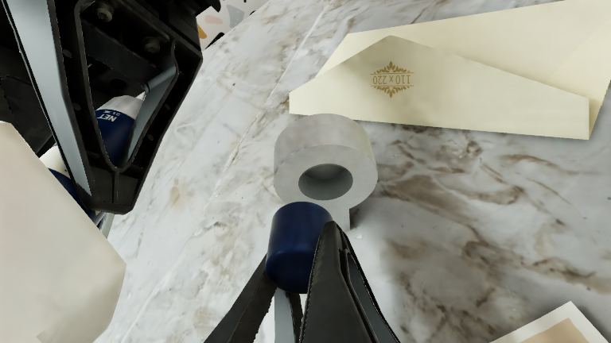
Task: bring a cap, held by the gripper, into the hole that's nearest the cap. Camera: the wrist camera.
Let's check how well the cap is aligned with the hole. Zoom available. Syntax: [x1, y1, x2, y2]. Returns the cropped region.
[150, 93, 400, 343]
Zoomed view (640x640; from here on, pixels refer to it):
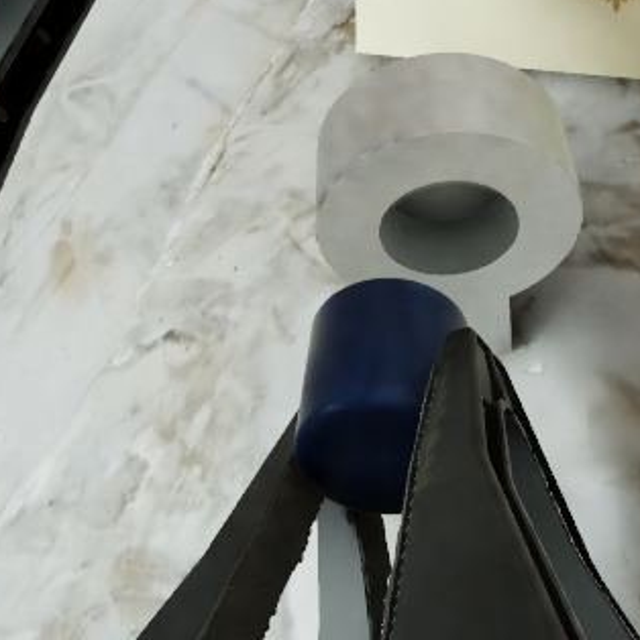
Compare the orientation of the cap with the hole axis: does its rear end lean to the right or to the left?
left
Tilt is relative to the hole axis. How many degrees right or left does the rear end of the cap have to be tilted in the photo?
3.3° right.
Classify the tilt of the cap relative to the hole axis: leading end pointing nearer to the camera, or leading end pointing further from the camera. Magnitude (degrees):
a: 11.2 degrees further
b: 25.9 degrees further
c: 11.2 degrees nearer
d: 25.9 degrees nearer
a
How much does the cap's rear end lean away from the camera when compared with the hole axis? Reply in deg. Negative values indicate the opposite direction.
-11.2
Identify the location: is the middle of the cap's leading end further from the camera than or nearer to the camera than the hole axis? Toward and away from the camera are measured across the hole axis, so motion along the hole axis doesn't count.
nearer
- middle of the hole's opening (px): (449, 230)
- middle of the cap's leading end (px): (390, 337)
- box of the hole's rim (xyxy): [379, 180, 519, 275]
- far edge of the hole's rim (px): (451, 275)
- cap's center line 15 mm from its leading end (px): (386, 407)
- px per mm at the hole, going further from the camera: 3.4
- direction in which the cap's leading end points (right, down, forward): [0.03, -0.57, 0.82]
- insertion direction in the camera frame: [-0.04, -0.72, 0.70]
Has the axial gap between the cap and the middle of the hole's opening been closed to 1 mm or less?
no
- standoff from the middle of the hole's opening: 31 mm
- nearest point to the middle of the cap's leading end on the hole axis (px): (464, 363)
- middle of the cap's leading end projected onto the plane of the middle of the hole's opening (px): (384, 202)
